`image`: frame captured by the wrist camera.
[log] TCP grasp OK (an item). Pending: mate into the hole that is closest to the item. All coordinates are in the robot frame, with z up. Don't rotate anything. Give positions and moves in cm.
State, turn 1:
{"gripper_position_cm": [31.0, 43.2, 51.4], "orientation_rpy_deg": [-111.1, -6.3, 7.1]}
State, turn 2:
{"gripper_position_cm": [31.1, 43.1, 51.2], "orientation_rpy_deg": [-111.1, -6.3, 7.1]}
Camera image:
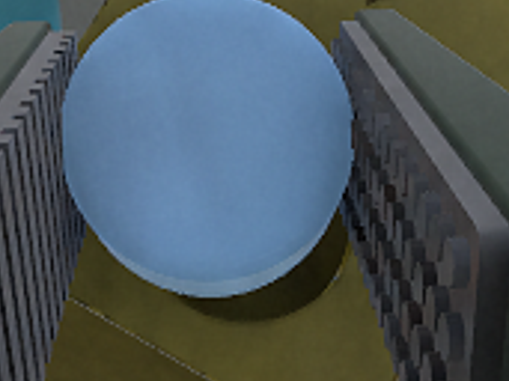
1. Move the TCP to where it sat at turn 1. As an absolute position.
[31.0, 43.2, 51.4]
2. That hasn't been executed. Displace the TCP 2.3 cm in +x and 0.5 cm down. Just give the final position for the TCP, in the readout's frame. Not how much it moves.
[33.4, 43.1, 50.7]
